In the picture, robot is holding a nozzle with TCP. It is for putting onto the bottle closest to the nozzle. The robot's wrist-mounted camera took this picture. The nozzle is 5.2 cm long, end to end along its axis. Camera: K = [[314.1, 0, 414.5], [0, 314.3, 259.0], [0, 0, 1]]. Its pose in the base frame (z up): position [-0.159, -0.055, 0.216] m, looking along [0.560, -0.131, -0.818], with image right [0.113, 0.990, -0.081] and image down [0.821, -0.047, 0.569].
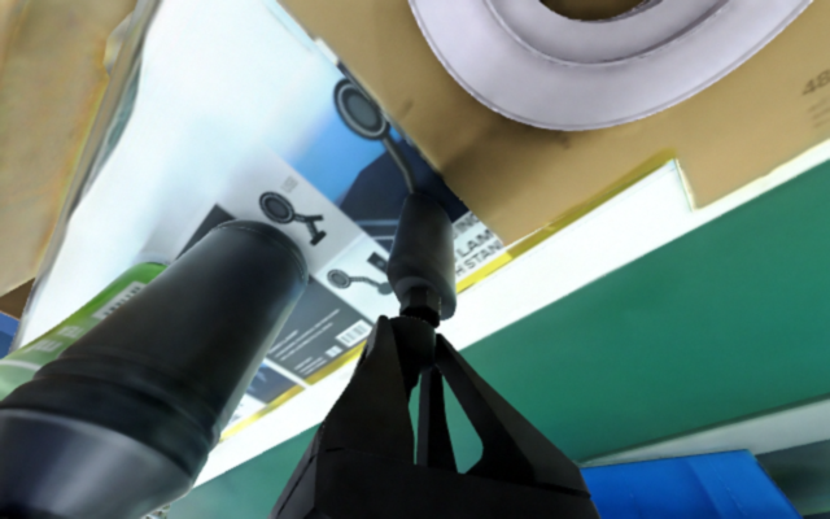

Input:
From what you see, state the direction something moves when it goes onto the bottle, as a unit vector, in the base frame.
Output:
[0.00, 0.00, -1.00]

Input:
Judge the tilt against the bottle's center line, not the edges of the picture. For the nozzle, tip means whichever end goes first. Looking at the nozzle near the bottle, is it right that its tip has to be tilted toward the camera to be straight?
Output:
No

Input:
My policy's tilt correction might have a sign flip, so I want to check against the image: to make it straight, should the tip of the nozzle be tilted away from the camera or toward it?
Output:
The tip should be tilted away from the camera.

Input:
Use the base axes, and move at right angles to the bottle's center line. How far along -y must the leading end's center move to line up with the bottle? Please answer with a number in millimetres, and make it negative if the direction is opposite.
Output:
-4.7

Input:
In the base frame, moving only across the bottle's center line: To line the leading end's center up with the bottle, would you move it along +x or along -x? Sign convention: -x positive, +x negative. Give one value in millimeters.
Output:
-1.7

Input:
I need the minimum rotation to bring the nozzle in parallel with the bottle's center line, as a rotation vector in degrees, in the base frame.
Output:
[-3, -14, 0]
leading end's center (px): (407, 330)
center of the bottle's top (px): (419, 319)
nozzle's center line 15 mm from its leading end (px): (403, 361)
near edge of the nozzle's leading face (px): (409, 316)
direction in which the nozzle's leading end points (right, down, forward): [0.10, -0.75, 0.65]
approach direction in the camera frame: [0.08, -0.57, 0.82]
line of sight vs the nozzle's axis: 62°
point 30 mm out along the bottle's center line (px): (414, 372)
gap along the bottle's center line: 8.4 mm
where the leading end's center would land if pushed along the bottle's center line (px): (409, 317)
